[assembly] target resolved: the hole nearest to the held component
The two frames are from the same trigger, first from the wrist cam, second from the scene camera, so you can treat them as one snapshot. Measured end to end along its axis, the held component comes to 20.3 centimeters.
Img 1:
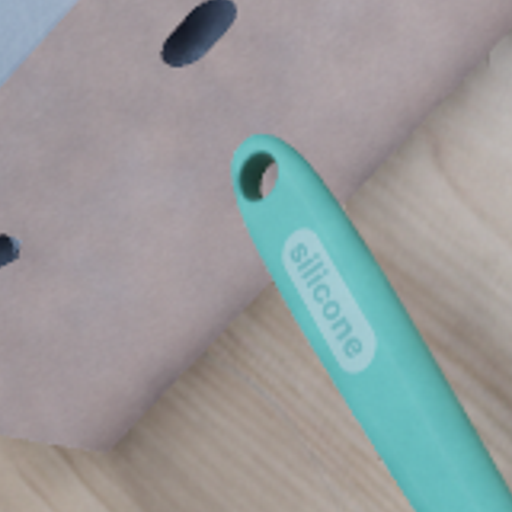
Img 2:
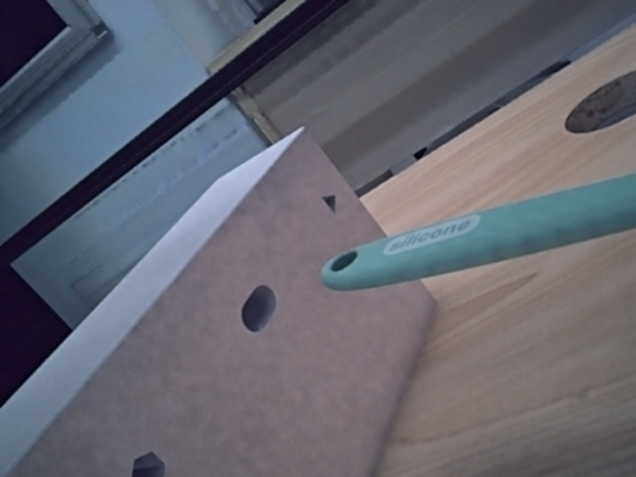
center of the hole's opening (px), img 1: (199, 32)
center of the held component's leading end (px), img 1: (247, 143)
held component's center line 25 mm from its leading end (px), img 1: (319, 263)
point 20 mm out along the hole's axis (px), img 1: (241, 108)
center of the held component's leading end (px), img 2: (325, 276)
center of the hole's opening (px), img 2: (259, 308)
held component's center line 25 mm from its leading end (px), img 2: (409, 255)
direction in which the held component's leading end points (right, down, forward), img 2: [-0.76, 0.22, 0.61]
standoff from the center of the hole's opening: 28.5 mm
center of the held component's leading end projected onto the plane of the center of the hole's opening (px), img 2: (252, 304)
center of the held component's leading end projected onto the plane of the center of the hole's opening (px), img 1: (185, 31)

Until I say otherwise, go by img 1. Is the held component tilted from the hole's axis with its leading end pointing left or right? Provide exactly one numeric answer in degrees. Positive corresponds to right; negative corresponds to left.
-2

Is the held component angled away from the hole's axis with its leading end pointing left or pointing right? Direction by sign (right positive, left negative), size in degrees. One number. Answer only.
-2

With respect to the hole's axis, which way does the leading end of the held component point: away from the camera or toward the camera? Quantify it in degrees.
toward, 6 deg

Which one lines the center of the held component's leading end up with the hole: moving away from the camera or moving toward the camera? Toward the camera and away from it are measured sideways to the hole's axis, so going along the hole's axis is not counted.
away

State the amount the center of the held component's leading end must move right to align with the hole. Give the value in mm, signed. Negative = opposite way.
1.9

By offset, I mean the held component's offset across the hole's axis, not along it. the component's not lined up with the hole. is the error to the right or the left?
to the left

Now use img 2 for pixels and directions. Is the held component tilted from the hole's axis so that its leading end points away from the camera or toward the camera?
toward
